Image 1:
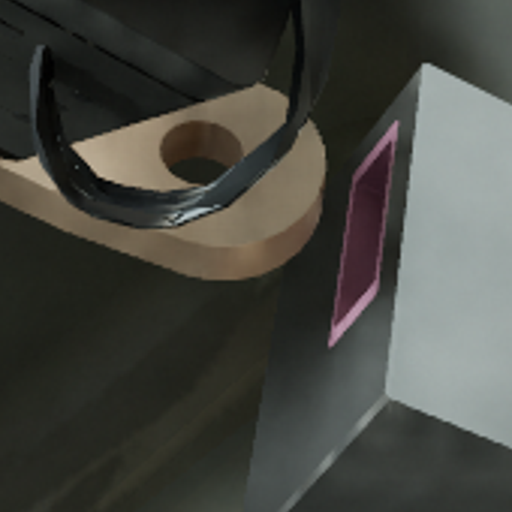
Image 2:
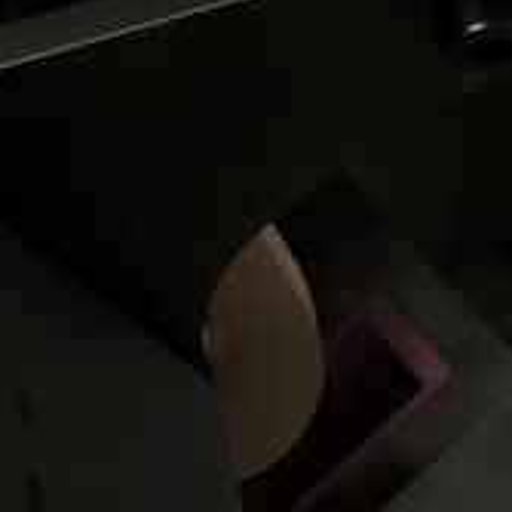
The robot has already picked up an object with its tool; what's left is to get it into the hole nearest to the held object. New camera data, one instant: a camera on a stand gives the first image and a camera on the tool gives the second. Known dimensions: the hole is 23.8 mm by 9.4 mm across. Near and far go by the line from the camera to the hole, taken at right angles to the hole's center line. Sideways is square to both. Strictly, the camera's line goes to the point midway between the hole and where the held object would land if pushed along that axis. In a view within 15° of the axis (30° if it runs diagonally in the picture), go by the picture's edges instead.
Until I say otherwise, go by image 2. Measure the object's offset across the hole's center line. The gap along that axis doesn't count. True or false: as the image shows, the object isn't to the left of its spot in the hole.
False

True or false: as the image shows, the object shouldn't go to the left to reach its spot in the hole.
True

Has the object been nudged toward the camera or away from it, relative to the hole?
Toward it

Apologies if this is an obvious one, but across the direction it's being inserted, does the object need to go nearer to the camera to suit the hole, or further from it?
further

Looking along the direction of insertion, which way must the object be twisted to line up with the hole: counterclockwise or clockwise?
counterclockwise

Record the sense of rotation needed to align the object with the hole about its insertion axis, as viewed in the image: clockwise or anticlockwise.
anticlockwise

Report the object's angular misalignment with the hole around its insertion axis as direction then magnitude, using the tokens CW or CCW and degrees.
CW 15.6

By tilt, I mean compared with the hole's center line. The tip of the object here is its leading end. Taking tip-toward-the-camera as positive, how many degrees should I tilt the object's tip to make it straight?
-18.9 degrees
